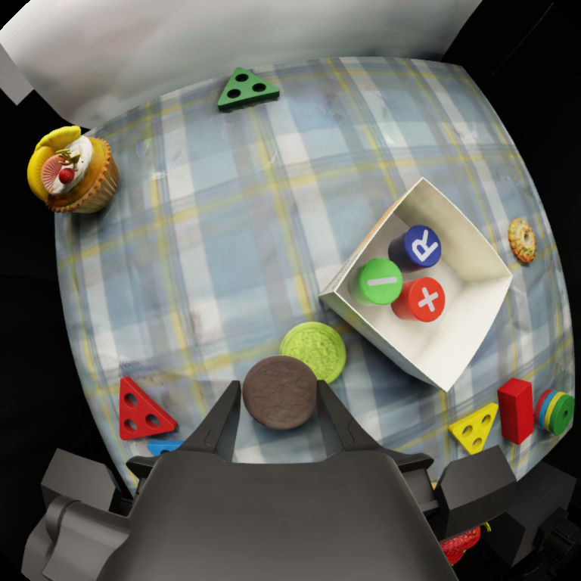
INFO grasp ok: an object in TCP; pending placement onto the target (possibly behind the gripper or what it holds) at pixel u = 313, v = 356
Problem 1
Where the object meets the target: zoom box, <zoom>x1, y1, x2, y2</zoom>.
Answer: <zoom>190, 250, 430, 490</zoom>
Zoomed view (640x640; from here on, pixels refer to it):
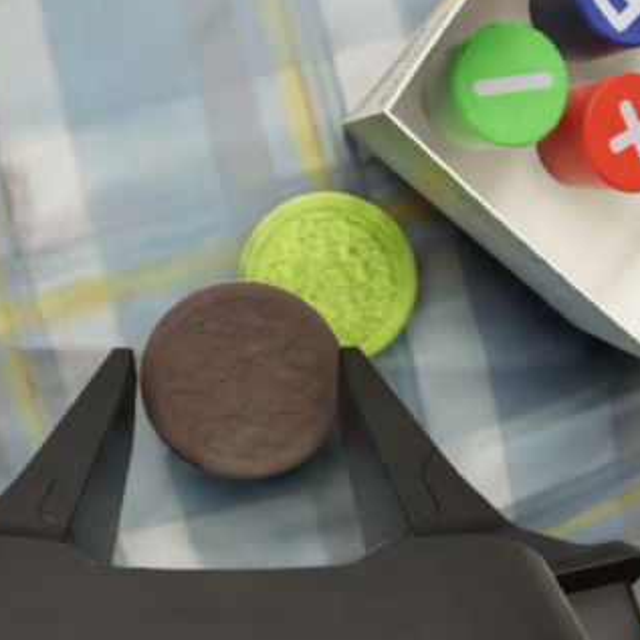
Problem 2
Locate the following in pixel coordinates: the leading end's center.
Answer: [243, 377]
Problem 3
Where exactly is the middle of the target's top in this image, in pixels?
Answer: [330, 283]
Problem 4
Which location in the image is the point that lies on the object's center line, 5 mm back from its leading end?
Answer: [243, 381]
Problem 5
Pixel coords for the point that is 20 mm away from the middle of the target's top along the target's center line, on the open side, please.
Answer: [341, 299]
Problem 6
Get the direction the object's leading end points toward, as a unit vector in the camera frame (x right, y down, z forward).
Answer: [-0.04, 0.20, 0.98]
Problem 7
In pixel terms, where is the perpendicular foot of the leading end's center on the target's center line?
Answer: [339, 296]
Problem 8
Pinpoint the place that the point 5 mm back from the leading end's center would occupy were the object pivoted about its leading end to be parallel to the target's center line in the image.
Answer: [243, 384]
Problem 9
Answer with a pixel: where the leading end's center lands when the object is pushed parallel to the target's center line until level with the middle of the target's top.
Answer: [242, 356]
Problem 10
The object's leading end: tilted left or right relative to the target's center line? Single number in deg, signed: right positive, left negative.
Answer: 0.0
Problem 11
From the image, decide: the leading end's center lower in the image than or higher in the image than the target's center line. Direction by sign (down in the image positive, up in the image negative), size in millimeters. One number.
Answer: 18.6
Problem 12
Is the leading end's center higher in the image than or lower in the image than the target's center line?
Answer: lower
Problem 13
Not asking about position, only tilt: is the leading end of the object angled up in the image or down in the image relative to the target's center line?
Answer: down
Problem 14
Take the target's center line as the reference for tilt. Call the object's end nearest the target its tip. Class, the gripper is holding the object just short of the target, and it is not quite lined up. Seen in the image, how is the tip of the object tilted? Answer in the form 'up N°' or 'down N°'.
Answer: down 7.7°
